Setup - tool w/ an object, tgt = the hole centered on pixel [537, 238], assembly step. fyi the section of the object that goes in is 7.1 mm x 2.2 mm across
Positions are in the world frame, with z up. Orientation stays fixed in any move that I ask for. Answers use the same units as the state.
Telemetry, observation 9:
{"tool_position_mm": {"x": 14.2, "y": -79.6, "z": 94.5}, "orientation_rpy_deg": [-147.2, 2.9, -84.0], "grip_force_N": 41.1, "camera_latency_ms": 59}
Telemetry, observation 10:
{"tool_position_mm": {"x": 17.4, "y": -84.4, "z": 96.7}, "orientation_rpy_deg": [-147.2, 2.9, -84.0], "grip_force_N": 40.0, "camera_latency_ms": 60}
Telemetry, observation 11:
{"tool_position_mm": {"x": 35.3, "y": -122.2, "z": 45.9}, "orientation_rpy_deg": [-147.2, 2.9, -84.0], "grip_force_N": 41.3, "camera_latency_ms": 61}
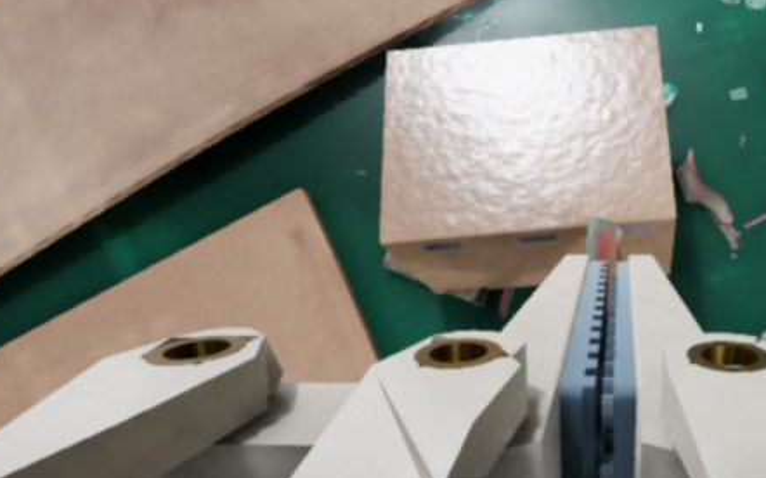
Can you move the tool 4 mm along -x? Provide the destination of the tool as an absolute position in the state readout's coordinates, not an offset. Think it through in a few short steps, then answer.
Now at {"x": 35.3, "y": -122.2, "z": 45.9}
Move by {"x": -4.0, "y": 0.0, "z": 0.0}
x: 35.3 - 4.0 = 31.3
y: -122.2 + 0.0 = -122.2
z: 45.9 + 0.0 = 45.9
So: {"x": 31.3, "y": -122.2, "z": 45.9}

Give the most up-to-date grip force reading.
41.3 N
